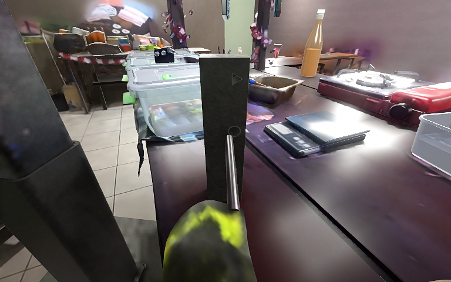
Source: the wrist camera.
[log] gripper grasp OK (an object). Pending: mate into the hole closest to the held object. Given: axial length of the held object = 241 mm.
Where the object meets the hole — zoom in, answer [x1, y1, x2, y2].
[180, 100, 280, 200]
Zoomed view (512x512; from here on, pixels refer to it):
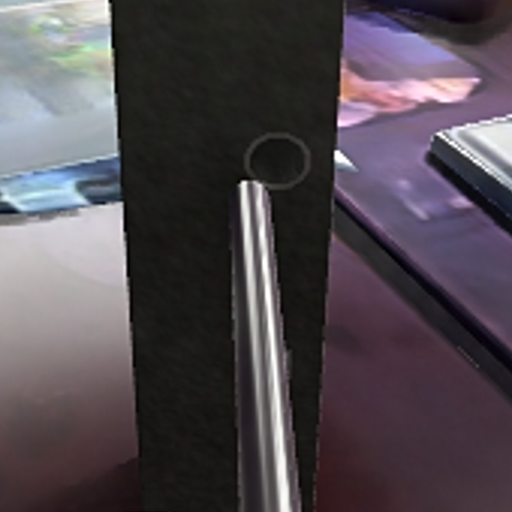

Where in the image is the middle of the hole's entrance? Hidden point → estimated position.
[277, 161]

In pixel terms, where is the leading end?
[248, 197]

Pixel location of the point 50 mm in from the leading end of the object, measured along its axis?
[268, 357]

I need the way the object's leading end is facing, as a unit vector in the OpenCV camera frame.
[-0.05, -0.52, 0.85]

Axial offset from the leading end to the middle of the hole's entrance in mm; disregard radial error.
18.2 mm

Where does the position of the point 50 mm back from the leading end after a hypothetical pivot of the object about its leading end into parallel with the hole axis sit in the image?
[264, 355]

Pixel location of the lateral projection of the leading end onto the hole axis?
[284, 203]

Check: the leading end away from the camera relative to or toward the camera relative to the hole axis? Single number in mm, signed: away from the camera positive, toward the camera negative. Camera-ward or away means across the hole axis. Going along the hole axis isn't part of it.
-2.5

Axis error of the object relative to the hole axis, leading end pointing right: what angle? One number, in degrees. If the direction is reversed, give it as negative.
-1

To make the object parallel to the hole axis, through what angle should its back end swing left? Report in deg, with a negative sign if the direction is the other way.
1
